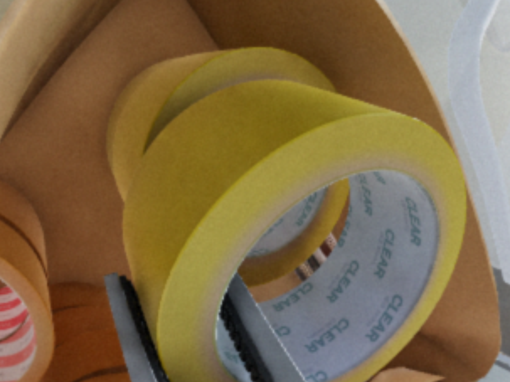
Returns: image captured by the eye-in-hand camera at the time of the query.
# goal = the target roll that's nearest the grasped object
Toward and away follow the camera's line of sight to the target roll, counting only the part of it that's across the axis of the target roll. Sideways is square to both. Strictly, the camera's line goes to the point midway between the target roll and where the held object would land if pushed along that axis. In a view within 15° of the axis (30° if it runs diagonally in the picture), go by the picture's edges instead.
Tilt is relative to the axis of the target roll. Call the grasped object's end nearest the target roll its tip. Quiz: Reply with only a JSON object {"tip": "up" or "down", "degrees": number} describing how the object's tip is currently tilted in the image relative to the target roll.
{"tip": "up", "degrees": 9}
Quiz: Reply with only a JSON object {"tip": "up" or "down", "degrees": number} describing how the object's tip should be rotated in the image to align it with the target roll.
{"tip": "down", "degrees": 9}
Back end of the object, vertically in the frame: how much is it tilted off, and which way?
9°, down
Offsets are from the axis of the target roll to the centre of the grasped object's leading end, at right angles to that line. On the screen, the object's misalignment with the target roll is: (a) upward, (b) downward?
(b) downward
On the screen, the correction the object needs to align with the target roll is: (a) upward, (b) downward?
(a) upward
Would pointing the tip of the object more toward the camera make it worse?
No
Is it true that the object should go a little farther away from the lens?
Yes
